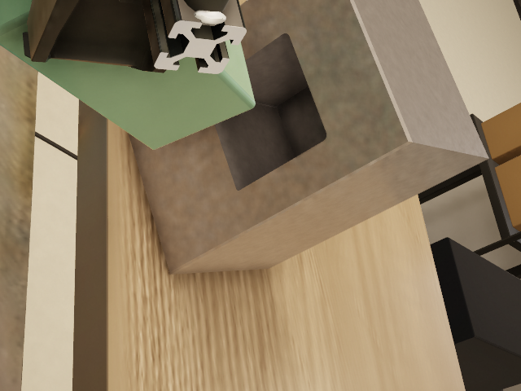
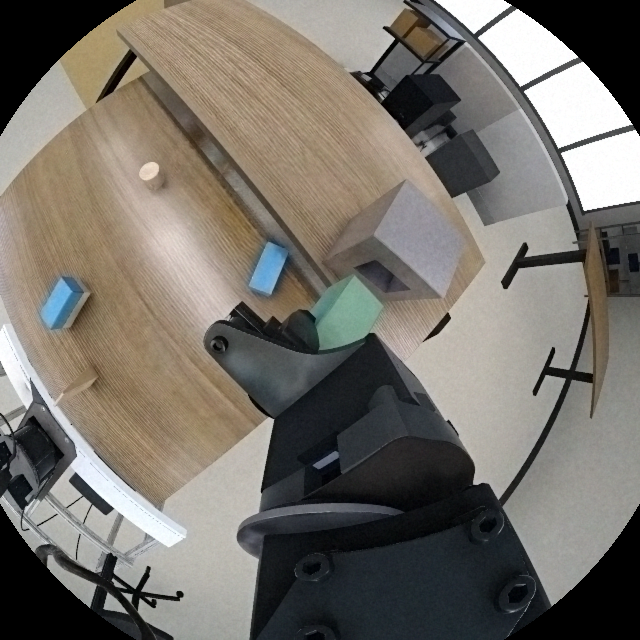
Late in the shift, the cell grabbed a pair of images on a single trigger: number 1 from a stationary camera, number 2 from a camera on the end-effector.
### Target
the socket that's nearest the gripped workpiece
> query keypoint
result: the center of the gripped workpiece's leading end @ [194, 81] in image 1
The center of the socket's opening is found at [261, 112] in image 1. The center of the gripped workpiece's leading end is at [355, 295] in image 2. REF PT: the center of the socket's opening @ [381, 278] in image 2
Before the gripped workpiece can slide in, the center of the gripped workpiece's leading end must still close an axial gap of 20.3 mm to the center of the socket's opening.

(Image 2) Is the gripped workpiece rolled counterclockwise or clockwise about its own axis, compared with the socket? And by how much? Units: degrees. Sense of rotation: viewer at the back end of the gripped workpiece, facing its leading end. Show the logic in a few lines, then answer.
Across its leading end, its midline runs from [340, 280] to [370, 311]
Matched to the socket, that would run from [340, 280] to [370, 310]
So it's rolled about 2° clockwise
=> 2 degrees clockwise
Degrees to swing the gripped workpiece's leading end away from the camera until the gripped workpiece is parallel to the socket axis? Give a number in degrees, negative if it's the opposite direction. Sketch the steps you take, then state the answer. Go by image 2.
If it were straight, the gripped workpiece would be seen about 73° from end-on
It's seen about 54° from end-on
Its back end leans 73 - 54 = 19° closer to the camera, so its leading end points farther from the camera
=> -19
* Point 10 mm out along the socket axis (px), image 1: [238, 107]
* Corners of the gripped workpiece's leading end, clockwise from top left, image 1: [137, 56], [235, 11], [258, 108], [153, 152]
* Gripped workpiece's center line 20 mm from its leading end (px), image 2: [341, 317]
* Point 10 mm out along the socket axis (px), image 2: [374, 289]
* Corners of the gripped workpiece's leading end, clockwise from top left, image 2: [328, 286], [354, 272], [385, 306], [357, 315]
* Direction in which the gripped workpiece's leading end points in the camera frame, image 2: [0.52, -0.72, 0.46]
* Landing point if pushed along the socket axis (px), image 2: [369, 271]
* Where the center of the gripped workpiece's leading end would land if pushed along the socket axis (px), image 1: [243, 92]
